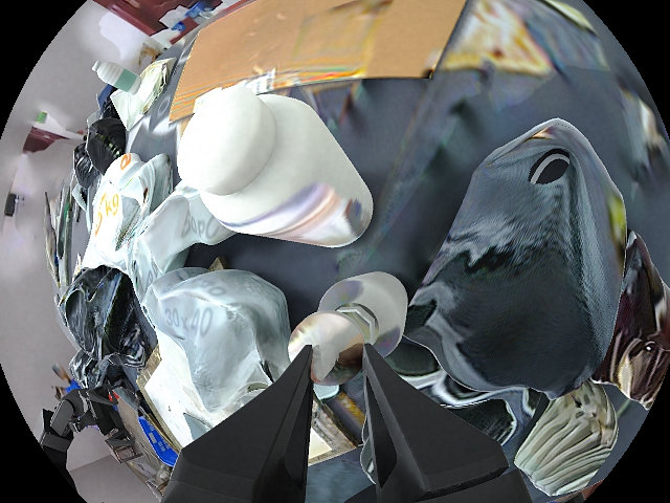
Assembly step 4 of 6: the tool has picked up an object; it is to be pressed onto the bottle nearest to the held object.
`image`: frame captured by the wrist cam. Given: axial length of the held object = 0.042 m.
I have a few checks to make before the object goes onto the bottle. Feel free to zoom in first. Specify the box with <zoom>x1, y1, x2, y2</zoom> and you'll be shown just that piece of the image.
<zoom>220, 250, 390, 420</zoom>
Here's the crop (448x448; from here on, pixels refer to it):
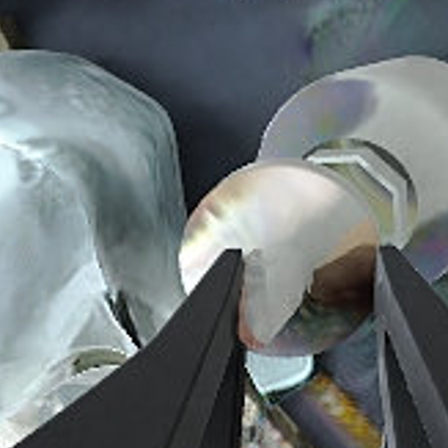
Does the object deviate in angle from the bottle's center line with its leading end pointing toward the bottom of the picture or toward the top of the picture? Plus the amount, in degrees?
Down, 2°
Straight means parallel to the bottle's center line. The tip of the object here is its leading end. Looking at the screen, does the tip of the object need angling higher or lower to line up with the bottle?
Higher
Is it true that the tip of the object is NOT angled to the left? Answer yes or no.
no
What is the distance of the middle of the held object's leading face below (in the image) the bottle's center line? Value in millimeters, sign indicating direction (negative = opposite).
-1
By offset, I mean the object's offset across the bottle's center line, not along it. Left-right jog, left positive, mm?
-4 mm
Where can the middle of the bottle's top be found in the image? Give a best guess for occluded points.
(338, 217)
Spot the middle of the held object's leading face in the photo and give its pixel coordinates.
(287, 247)
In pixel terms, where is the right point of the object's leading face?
(381, 249)
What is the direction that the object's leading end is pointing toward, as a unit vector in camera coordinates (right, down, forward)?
[0.09, 0.07, 0.99]
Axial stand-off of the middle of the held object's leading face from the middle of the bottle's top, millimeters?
25 mm
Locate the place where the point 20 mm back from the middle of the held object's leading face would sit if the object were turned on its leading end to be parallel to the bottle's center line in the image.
(249, 283)
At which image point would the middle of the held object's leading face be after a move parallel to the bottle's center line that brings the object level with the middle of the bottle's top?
(322, 213)
